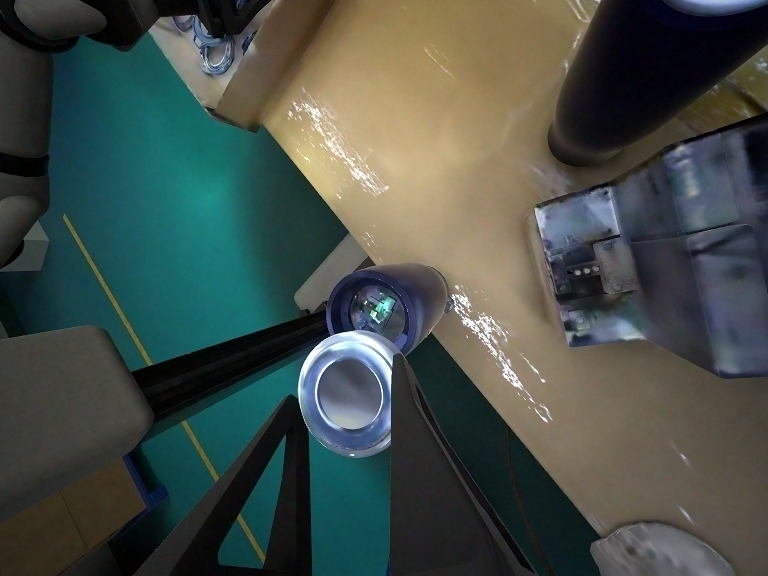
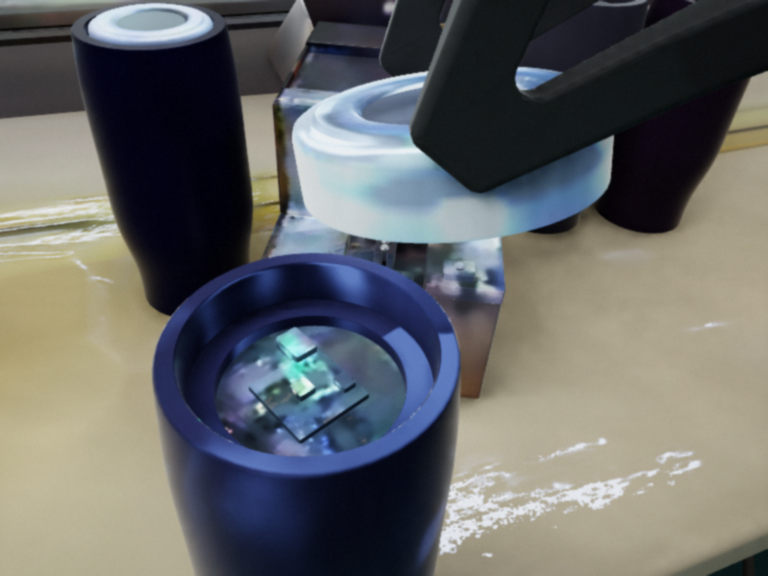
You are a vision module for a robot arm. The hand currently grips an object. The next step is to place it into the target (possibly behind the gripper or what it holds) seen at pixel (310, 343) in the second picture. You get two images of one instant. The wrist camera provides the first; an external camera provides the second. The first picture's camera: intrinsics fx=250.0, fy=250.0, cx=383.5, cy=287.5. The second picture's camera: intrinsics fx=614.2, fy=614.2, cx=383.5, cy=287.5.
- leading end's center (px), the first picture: [359, 385]
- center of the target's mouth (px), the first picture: [367, 320]
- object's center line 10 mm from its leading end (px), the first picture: [352, 391]
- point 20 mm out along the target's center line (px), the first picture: [354, 327]
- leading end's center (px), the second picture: [451, 176]
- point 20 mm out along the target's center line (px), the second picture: [307, 278]
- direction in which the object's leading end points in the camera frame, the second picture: [0.11, 0.86, 0.50]
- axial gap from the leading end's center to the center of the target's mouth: 43.3 mm
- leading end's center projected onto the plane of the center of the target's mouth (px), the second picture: [430, 330]
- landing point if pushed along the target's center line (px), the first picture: [388, 356]

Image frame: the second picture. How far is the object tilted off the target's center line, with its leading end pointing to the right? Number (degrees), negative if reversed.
9

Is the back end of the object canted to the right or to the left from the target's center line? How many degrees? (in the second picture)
left, 9°

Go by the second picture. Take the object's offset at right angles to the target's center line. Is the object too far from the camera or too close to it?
Too far from the camera, by 6.4 mm.

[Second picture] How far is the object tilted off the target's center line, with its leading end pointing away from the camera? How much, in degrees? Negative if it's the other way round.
-10

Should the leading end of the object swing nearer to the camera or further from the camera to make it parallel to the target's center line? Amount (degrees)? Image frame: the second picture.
further, 10°
